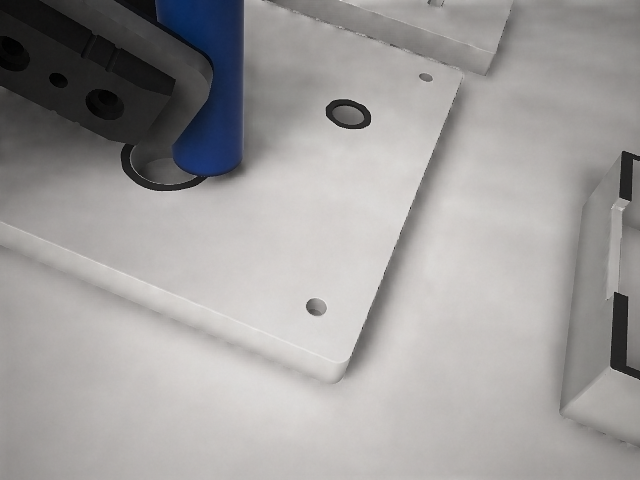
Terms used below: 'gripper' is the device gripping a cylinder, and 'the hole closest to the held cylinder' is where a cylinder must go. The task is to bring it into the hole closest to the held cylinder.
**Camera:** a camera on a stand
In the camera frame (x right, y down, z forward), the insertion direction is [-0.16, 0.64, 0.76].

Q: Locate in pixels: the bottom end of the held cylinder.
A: (208, 154)
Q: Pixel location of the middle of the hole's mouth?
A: (169, 157)
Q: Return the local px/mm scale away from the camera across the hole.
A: 3.0
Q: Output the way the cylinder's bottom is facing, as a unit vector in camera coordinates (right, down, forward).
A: [-0.10, 0.66, 0.75]
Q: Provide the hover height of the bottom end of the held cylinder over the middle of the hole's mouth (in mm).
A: 2.6 mm
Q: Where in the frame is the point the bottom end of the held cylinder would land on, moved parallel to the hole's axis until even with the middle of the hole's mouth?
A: (208, 162)
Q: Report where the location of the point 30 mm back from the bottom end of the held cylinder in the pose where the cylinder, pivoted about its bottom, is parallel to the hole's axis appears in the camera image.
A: (211, 38)
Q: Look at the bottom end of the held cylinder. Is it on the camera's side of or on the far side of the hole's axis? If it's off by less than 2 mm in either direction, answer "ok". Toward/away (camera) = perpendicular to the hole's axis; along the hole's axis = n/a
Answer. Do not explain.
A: ok
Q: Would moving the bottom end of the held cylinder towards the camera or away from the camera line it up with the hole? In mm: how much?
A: Away, 1.5 mm
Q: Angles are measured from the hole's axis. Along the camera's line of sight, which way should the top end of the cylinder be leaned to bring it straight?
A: Toward the camera
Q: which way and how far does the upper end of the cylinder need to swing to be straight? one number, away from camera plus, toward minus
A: -2°
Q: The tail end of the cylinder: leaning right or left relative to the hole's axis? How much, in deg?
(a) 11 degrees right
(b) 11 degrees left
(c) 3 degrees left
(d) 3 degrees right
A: c
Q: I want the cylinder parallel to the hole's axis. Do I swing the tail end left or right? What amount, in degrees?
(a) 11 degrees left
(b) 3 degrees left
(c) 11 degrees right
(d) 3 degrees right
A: d
